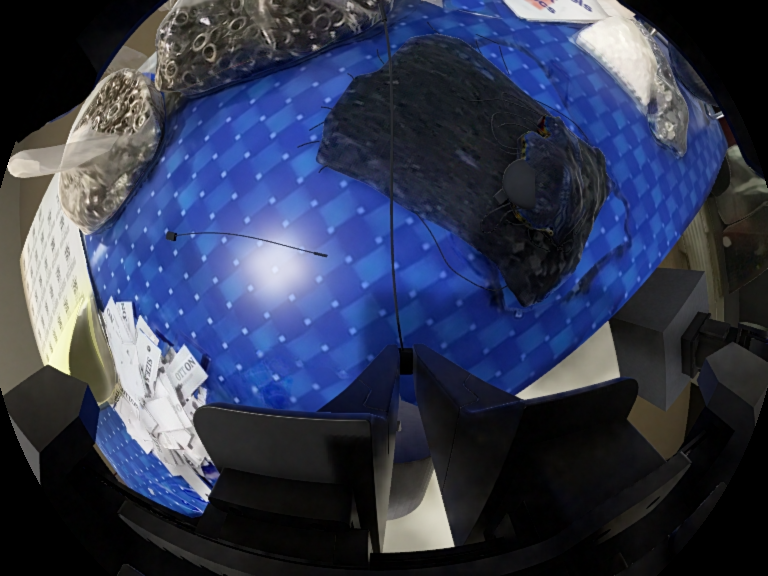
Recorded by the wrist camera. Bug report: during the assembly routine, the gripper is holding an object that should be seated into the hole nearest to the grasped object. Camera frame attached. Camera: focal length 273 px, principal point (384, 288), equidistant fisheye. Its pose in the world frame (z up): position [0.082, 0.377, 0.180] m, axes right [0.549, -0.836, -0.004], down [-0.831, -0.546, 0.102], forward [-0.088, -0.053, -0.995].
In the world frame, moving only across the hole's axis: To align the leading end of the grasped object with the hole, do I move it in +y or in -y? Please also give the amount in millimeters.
3.0 mm +y

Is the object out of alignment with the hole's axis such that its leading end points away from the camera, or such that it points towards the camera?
Away

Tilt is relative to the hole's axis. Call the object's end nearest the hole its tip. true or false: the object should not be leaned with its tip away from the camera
true

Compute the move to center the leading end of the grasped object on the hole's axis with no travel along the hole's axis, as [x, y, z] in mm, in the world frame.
[-1.4, 3.0, 0.0]

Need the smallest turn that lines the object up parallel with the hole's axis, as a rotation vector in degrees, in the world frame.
[-5, 11, -10]

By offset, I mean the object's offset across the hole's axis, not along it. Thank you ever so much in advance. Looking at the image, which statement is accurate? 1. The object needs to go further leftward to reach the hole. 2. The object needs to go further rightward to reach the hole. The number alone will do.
1

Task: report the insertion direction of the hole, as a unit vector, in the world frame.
[-0.91, -0.41, 0.00]

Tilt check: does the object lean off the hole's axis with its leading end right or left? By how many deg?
8° right

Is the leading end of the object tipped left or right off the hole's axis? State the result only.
Right

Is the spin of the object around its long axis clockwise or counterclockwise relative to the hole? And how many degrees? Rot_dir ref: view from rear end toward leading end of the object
4° clockwise

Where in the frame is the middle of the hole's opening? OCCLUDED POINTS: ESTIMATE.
(386, 424)

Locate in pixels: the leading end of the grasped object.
(404, 372)

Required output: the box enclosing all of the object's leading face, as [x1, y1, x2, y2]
[395, 370, 413, 375]

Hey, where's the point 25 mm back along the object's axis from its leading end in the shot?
(405, 317)

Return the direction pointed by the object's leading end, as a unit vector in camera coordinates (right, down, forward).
[0.02, 0.95, 0.32]

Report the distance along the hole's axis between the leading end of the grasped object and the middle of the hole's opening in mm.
26.2 mm

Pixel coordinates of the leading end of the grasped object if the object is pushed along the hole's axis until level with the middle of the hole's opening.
(393, 425)
